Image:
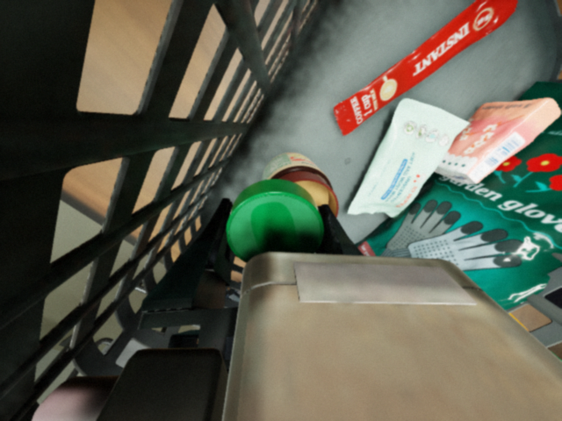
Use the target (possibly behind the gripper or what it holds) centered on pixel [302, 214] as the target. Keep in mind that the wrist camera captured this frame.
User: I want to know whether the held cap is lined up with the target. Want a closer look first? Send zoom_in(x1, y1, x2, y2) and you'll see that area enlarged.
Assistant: zoom_in(160, 100, 390, 330)
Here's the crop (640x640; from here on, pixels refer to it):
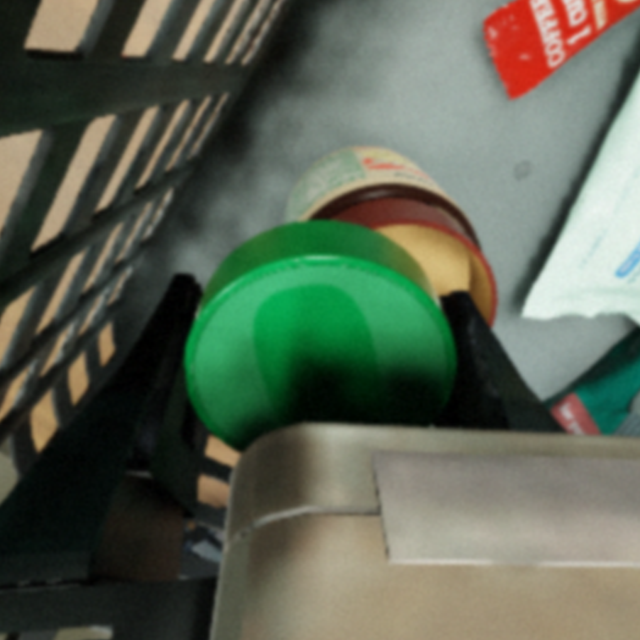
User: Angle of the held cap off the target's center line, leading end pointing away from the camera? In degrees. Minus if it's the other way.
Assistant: 0
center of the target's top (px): (395, 317)
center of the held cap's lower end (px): (320, 334)
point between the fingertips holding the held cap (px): (321, 296)
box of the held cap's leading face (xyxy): [198, 219, 439, 423]
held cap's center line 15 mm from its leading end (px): (321, 366)
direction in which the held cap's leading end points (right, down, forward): [-0.05, -0.50, 0.86]
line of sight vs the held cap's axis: 33°
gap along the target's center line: 2.8 mm
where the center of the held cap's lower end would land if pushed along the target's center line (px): (320, 328)
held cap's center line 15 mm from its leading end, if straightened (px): (323, 365)
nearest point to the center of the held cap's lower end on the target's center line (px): (397, 323)
